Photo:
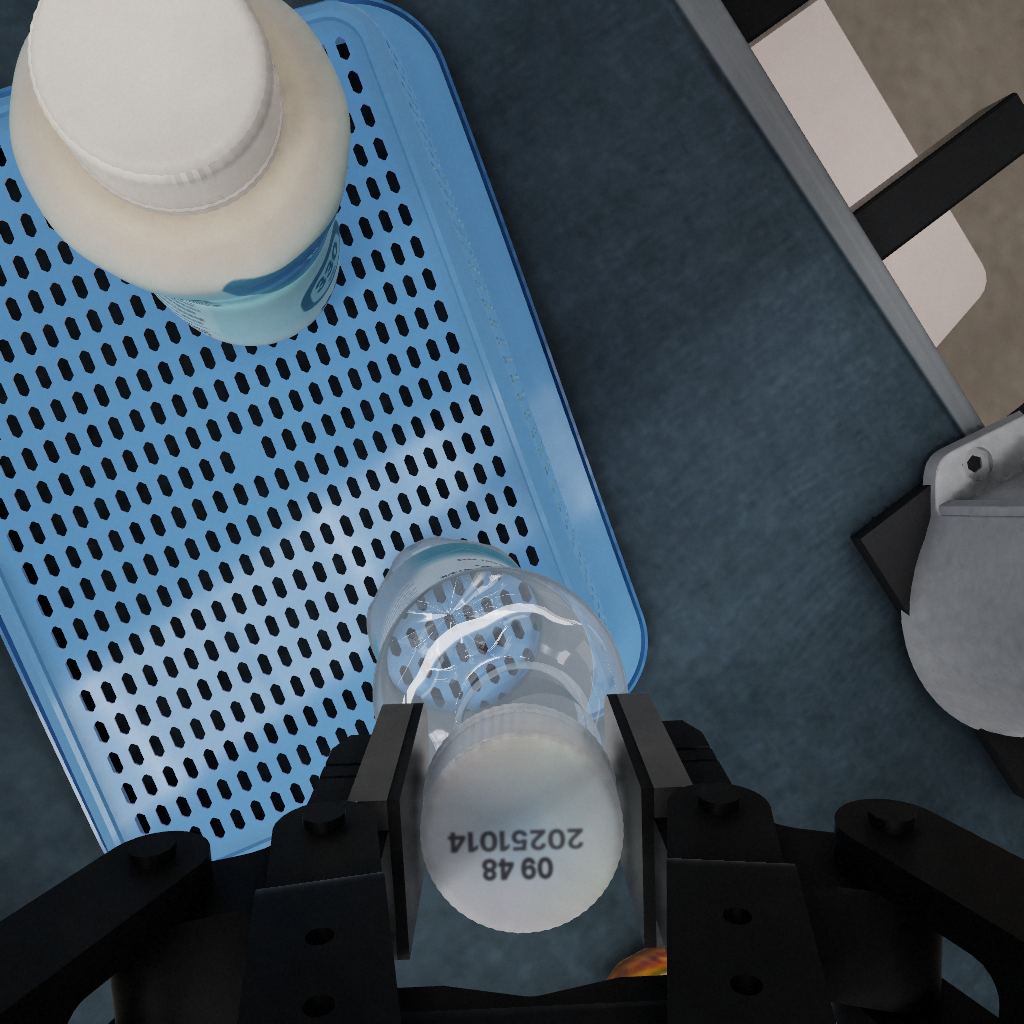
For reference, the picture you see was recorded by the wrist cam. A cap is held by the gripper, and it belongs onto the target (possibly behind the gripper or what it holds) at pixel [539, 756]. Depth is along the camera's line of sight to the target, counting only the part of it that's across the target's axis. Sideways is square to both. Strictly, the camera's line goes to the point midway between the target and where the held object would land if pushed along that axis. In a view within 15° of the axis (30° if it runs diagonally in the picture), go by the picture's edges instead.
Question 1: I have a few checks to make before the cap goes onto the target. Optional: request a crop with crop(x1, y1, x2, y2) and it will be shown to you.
crop(240, 540, 680, 980)
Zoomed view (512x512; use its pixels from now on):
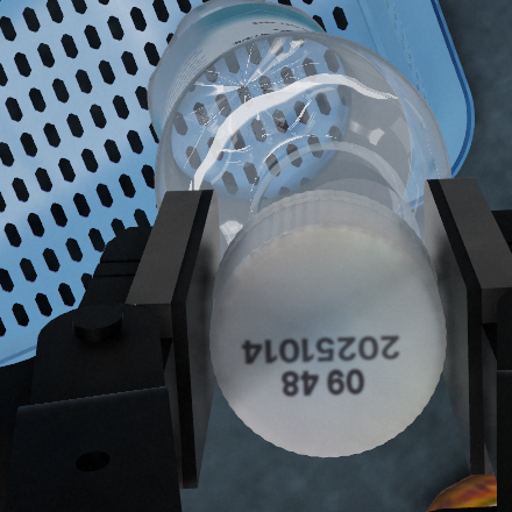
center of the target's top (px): (349, 252)
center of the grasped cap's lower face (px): (326, 301)
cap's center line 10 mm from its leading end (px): (327, 329)
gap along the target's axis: 33 mm
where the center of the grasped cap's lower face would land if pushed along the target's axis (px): (289, 227)
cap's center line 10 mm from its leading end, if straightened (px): (341, 331)
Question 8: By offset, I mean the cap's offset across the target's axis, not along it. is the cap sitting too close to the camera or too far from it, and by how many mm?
too close to the camera, 9 mm
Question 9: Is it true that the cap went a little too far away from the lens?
No
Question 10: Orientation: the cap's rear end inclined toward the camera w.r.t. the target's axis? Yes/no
yes
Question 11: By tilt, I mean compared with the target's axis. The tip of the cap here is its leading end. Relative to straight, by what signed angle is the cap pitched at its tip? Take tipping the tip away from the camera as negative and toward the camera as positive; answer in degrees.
-6°
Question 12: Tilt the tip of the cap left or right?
Left
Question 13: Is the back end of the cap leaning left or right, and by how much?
Left, 8°
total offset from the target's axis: 11 mm
